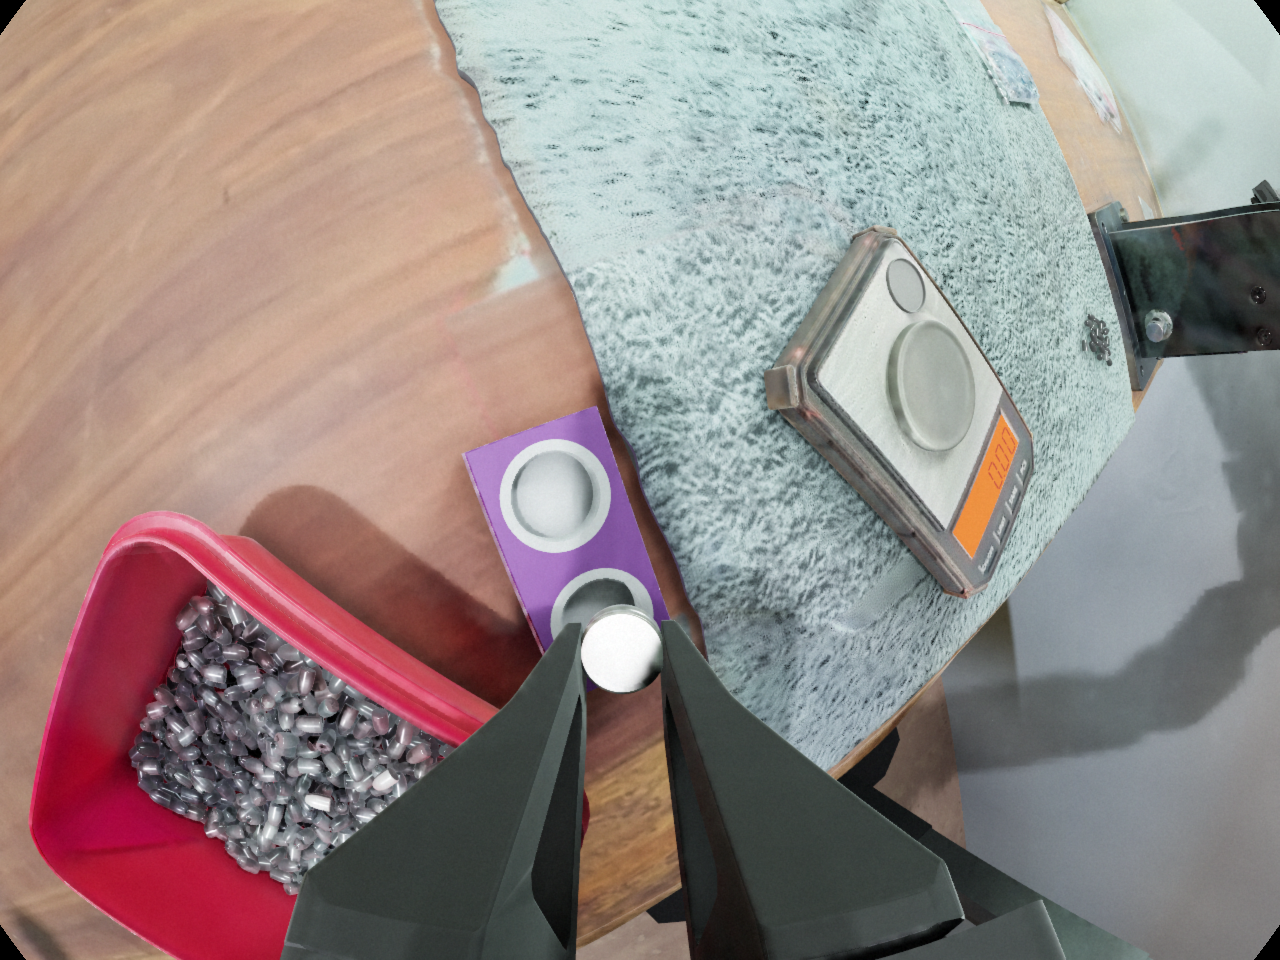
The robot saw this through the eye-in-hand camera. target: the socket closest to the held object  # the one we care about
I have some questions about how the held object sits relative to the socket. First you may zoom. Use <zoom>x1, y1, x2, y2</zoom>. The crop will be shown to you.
<zoom>510, 560, 660, 710</zoom>
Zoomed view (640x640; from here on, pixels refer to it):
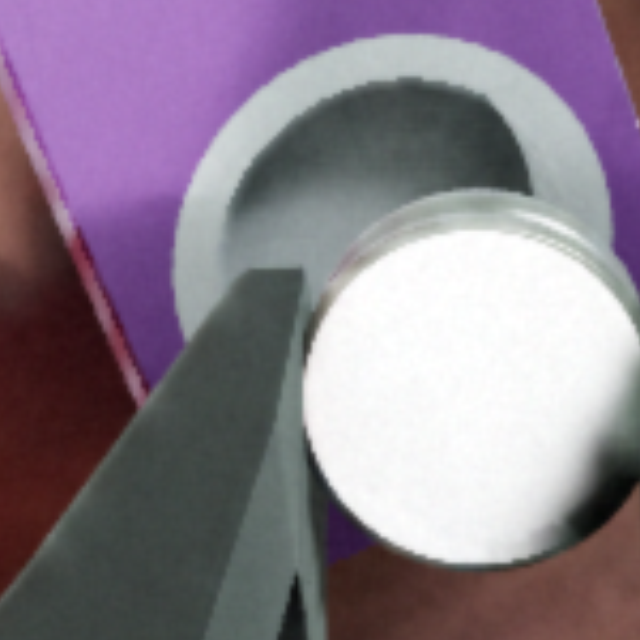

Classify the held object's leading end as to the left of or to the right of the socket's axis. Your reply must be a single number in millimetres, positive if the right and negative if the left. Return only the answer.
-0.4

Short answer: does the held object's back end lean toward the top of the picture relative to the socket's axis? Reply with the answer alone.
yes

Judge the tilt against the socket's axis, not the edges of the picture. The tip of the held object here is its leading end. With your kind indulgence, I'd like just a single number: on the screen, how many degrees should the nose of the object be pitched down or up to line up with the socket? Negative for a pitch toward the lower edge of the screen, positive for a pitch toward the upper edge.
+8.1°

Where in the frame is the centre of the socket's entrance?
(398,257)

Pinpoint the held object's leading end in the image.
(480,353)

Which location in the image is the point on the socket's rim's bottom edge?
(401,428)

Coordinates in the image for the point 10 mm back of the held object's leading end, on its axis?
(477,396)

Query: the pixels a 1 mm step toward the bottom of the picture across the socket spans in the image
16.8

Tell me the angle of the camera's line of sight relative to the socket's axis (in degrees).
23.7°

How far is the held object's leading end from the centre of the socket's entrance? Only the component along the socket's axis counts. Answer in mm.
15.4 mm

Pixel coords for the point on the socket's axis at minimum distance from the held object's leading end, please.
(486,343)

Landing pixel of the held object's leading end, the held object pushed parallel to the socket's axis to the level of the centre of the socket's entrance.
(392,266)

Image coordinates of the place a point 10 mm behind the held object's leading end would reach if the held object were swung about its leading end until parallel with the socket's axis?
(549,421)
